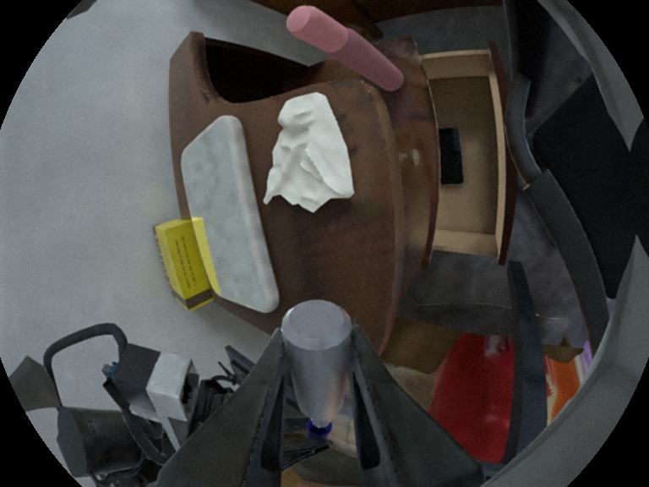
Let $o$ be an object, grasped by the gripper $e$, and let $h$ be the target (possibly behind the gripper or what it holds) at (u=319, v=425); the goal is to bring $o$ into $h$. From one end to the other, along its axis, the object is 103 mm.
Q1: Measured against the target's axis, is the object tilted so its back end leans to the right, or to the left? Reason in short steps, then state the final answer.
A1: Leading end at (321, 419)
50 mm back along its center line: (318, 387)
If it were straight, that would be at (328, 381)
The difference has a component of 8.4 px to the left
At about 1.92 px/mm, that's 8.4 / 1.92 = 4.4 mm
Its back end leans asin(4.4 / 50) = 5° that way, so its leading end points to the right
Answer: Left

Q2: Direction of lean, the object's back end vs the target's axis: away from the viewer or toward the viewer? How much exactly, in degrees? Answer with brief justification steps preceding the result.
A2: Leading end at (321, 419)
50 mm back along its center line: (318, 387)
If it were straight, that would be at (328, 381)
The difference has a component of 6.9 px toward the viewer
At about 1.52 px/mm, that's 6.9 / 1.52 = 4.5 mm
Its back end leans asin(4.5 / 50) = 5° that way, so its leading end points away from the viewer
Answer: 5° toward

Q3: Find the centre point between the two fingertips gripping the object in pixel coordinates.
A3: (317, 335)

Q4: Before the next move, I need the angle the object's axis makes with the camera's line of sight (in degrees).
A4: 21

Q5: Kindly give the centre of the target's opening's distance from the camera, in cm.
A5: 18.4 cm

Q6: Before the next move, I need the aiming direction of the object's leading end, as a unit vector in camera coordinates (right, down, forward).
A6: [0.01, 0.89, 0.45]

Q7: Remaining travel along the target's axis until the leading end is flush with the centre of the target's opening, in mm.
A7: 10.2 mm

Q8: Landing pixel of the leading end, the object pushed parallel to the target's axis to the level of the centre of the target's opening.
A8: (319, 424)
